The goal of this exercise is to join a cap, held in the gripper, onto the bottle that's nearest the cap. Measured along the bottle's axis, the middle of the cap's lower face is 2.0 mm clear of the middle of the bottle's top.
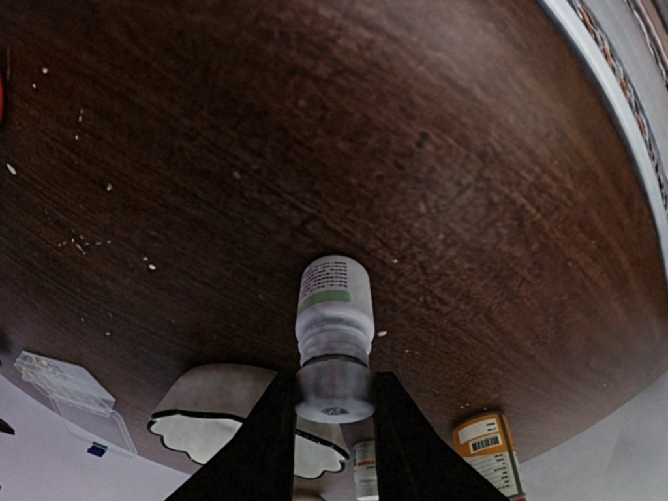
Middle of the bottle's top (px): [334, 374]
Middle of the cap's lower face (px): [334, 378]
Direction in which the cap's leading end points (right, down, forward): [0.00, -0.65, 0.76]
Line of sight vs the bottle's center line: 58°
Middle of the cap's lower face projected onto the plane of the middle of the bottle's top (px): [335, 373]
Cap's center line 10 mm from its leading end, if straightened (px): [334, 405]
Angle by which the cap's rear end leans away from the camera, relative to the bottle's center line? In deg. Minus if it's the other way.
5
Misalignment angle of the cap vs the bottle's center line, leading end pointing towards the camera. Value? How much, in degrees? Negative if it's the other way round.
5
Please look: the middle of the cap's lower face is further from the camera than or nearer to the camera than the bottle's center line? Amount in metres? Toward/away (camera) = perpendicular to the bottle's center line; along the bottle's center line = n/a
0.000 m
